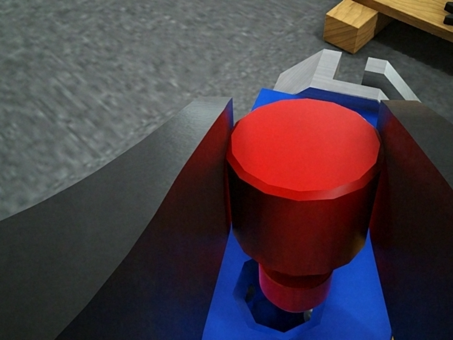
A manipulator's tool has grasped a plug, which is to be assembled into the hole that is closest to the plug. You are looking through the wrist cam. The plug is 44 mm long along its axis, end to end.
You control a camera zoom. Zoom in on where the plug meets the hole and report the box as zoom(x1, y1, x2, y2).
zoom(130, 70, 400, 340)
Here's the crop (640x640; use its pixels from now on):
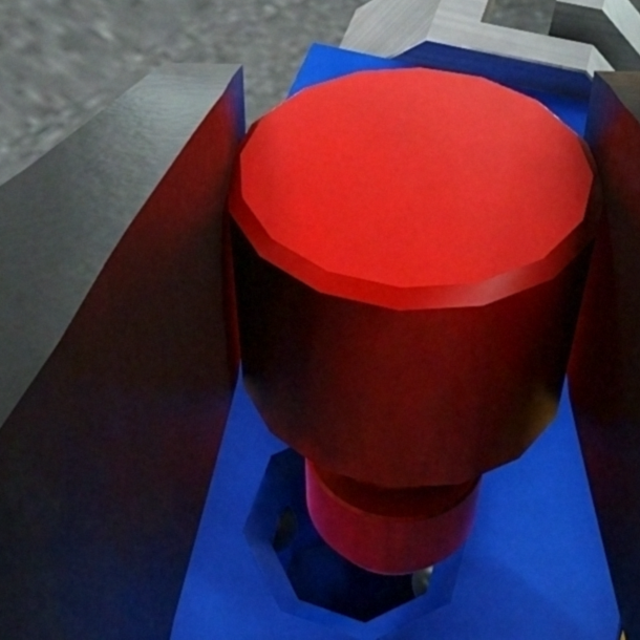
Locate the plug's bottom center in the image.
(389, 519)
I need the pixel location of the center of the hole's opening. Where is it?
(357, 525)
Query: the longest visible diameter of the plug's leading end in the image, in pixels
141 px
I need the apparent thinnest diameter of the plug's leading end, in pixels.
119 px
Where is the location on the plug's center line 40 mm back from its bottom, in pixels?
(409, 207)
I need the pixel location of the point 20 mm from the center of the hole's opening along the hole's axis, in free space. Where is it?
(363, 437)
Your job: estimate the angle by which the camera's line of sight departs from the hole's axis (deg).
23°
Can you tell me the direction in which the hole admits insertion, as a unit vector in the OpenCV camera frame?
[0.07, 0.61, 0.79]
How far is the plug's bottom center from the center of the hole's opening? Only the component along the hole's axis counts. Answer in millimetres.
7.3 mm
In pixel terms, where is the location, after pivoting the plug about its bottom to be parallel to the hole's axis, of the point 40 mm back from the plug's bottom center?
(419, 283)
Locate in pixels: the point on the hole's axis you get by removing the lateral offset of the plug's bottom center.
(359, 496)
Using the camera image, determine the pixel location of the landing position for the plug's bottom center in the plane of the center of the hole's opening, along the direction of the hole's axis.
(385, 548)
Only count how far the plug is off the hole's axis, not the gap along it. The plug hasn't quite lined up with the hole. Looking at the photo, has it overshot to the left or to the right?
It has overshot to the right.
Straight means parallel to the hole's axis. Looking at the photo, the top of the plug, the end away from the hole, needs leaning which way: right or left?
right
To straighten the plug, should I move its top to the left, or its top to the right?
Top to the right
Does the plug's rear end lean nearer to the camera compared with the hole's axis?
No
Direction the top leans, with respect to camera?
Away from the camera.
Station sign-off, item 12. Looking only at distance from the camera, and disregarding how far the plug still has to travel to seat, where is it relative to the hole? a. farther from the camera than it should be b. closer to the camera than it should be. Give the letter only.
b
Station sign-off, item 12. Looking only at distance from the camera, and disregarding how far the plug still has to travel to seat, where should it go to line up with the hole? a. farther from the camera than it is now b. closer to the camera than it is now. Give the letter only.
a
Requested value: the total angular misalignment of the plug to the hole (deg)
10°
